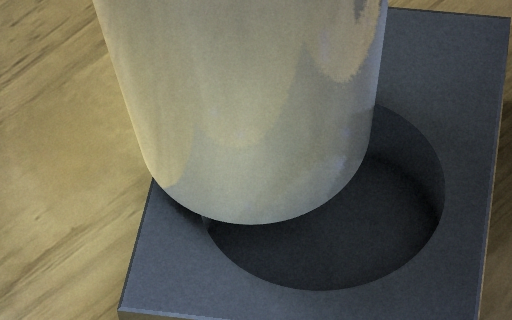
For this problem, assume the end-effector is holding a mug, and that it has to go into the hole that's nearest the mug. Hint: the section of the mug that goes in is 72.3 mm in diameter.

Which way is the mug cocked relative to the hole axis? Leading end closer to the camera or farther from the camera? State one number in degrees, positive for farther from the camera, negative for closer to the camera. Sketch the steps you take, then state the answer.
If it were straight, the mug would be seen about 40° from end-on
It's seen about 34° from end-on
Its top leans 40 - 34 = 6° closer to the camera, so its leading end points farther from the camera
Answer: 6
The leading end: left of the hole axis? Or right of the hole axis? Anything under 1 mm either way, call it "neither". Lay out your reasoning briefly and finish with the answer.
Leading end at (254, 128), hole at (321, 188)
Gap along the axis ≈ 10.9 mm
Pushed straight in, it lands at (256, 151)
Its miss has a component of 62.0 px left
Scale that way ≈ 3.36 px/mm
Offset = 62.0 / 3.36 = 18.5 mm
Answer: Left
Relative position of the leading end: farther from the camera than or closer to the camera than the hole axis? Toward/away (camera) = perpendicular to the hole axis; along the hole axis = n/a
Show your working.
Leading end at (254, 128), hole at (321, 188)
Gap along the axis ≈ 10.9 mm
Pushed straight in, it lands at (256, 151)
Its miss has a component of 40.8 px farther from the camera
Scale that way ≈ 2.63 px/mm
Offset = 40.8 / 2.63 = 15.5 mm
Answer: Farther
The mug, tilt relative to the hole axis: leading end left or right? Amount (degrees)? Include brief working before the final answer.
Leading end at (254, 128)
50 mm back along its center line: (245, 26)
If it were straight, that would be at (244, 11)
The difference has a component of 0.1 px right
At about 3.68 px/mm, that's 0.1 / 3.68 = 0.0 mm
Its top leans asin(0.0 / 50) = 0° that way
Answer: 0 deg
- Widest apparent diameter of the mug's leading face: 229 px
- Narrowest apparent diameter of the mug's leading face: 190 px
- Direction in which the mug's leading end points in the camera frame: [0.05, 0.54, 0.84]
